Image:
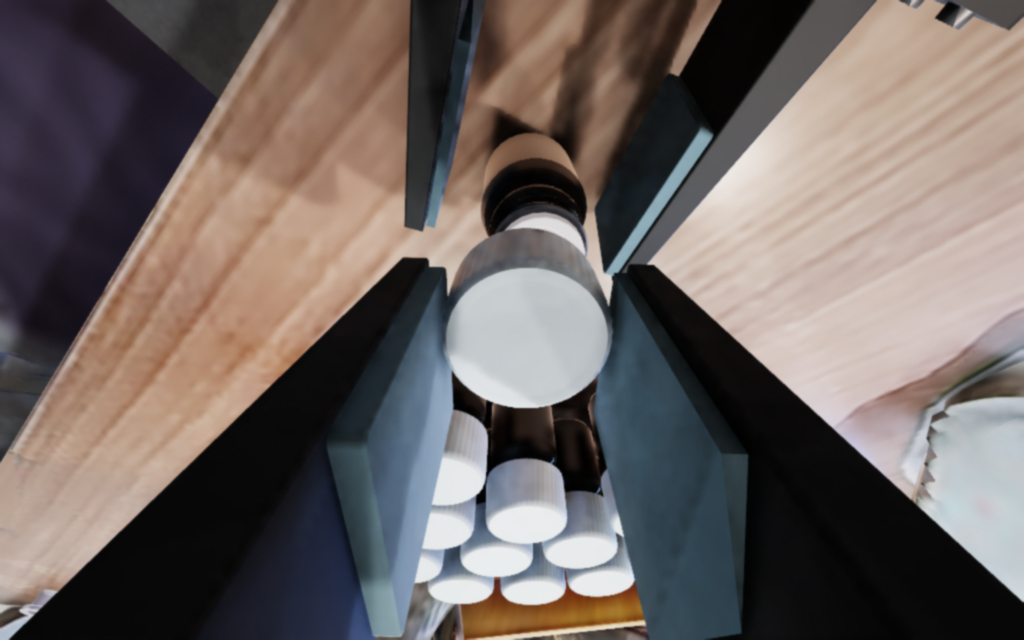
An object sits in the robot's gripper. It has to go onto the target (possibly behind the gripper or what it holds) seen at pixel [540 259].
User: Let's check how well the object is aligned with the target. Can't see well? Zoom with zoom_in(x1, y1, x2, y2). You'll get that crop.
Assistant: zoom_in(400, 160, 670, 430)
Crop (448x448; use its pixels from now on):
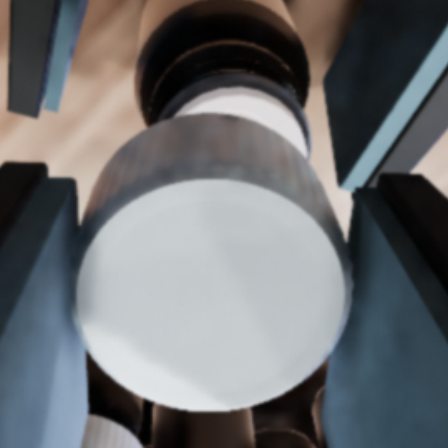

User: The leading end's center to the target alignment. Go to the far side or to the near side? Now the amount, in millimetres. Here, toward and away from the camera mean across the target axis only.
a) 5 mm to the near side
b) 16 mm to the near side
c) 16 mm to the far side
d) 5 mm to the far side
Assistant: a

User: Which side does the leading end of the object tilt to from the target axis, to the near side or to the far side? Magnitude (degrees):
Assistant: Far side, 9.1°

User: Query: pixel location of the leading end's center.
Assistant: (207, 231)

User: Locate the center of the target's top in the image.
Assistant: (233, 165)

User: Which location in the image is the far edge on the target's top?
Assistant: (239, 227)

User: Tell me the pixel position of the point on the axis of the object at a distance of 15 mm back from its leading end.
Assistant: (209, 299)

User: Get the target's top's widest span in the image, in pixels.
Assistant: 148 px

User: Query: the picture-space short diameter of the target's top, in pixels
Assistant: 130 px

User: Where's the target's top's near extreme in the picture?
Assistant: (227, 94)

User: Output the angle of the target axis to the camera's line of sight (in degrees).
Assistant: 28.7°

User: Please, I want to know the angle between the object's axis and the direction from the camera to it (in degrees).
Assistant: 24.9°

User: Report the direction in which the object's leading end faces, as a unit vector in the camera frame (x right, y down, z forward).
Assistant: [0.01, -0.47, 0.88]

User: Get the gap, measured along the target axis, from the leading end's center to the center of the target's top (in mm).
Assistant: 6 mm

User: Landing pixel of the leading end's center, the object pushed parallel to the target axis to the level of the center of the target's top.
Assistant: (205, 204)
